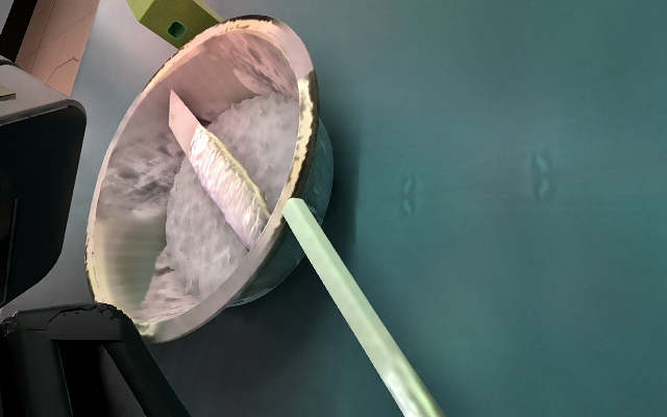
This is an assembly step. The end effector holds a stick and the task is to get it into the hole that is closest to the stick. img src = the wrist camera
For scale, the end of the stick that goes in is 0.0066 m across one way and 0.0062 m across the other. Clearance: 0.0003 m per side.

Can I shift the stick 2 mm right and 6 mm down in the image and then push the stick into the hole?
Not yet. Roll the stick 16° clockwise, as seen from its rear end. Then make that move, and guide it straight in.

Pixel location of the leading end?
[291, 205]

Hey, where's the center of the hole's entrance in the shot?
[176, 30]

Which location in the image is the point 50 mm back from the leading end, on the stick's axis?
[383, 342]

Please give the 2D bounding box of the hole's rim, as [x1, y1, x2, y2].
[167, 21, 185, 38]

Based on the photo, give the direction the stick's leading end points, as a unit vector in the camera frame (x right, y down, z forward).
[-0.48, -0.64, 0.61]

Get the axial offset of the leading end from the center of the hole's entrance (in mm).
143 mm

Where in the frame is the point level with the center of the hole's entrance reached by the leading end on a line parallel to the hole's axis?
[169, 19]

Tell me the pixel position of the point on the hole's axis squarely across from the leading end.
[299, 215]

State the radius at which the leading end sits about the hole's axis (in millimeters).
6 mm
